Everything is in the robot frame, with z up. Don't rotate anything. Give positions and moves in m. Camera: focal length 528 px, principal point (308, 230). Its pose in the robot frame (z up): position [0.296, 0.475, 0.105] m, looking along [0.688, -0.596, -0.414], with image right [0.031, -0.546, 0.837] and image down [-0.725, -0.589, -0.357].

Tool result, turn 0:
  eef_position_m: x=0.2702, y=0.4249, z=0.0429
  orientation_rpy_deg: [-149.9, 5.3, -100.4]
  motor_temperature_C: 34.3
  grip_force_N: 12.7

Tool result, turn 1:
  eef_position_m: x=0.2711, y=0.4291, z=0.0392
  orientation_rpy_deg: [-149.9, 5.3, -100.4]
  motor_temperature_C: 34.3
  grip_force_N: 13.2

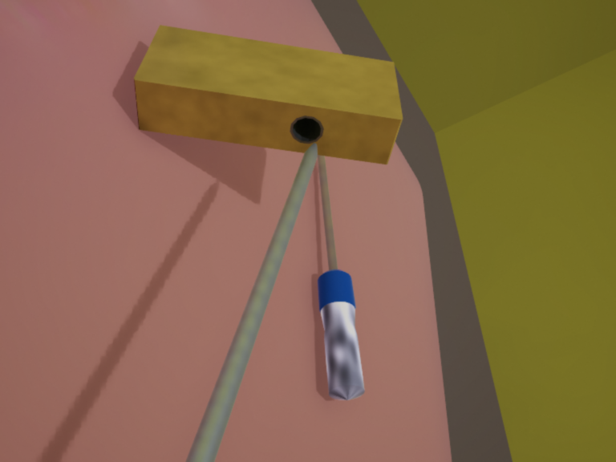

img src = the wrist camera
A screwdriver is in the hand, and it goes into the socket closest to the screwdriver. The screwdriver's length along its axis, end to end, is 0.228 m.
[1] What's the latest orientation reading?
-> [-149.9, 5.3, -100.4]
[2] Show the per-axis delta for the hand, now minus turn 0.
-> x=0.0009, y=0.0042, z=-0.0037
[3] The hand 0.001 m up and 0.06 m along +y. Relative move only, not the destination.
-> x=0.0000, y=0.0600, z=0.0010
